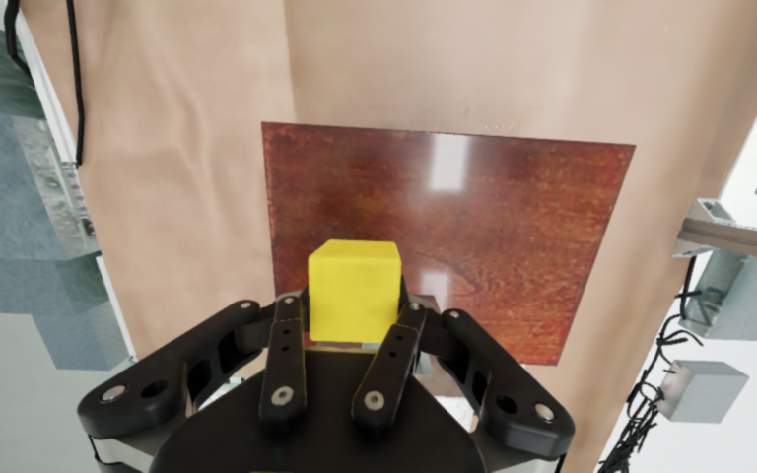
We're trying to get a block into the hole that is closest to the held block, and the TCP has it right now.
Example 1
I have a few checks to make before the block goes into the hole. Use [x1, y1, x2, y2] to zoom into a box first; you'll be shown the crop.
[140, 123, 490, 473]
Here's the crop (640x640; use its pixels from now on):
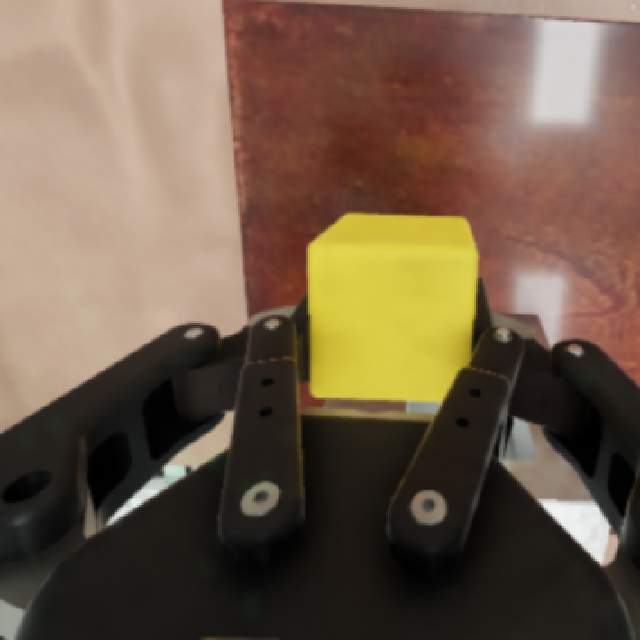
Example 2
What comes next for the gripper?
Swing the block's back end 8° closer to the camera, pivoting on its leading end. Shift the block 28.1 mm right and 19.4 mm farther from the camera. Then guide it straight in.
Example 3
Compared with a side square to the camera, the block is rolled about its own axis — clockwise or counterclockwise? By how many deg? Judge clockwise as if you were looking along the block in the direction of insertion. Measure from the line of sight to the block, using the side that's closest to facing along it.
clockwise, 5°
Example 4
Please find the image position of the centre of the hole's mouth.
(465, 406)
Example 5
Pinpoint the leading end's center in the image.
(397, 361)
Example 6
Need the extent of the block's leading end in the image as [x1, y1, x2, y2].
[308, 329, 469, 406]
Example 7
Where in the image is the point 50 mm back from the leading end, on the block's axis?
(400, 228)
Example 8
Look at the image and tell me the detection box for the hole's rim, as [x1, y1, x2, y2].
[401, 365, 537, 460]
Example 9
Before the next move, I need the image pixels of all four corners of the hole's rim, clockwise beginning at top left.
(410, 365), (515, 370), (537, 460), (401, 454)
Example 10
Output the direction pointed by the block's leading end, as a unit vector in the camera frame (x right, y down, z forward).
[-0.04, 0.99, 0.16]
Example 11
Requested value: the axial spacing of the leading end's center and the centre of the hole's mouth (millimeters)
36.0 mm
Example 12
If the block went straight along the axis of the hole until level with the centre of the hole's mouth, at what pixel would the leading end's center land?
(396, 439)
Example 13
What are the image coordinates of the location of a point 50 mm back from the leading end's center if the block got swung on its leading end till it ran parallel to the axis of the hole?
(399, 234)
